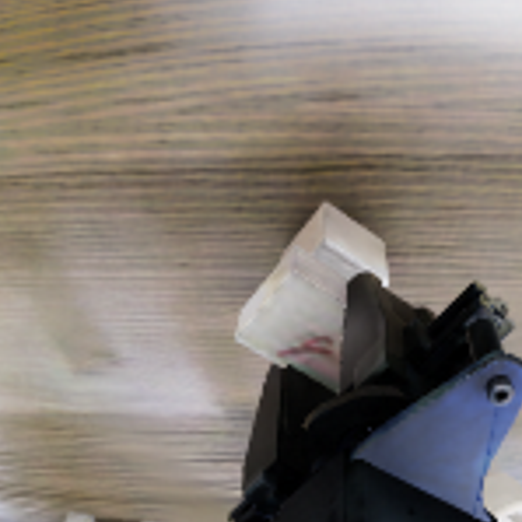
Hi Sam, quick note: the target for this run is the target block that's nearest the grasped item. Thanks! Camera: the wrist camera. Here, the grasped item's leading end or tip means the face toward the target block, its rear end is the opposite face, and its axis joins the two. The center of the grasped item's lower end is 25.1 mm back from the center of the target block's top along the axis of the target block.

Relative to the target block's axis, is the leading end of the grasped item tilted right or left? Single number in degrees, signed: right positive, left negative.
-1
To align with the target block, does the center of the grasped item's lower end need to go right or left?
left
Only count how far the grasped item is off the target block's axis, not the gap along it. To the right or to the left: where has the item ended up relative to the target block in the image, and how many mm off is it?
To the right, 5 mm
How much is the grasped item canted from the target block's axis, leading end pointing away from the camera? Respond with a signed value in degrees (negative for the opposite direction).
1
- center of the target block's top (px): [332, 289]
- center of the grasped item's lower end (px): [346, 328]
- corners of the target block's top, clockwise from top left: [323, 237], [391, 283], [340, 336], [273, 296]
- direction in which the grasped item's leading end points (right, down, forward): [-0.01, -0.49, 0.87]
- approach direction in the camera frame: [0.01, -0.51, 0.86]
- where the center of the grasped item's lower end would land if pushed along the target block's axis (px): [346, 284]
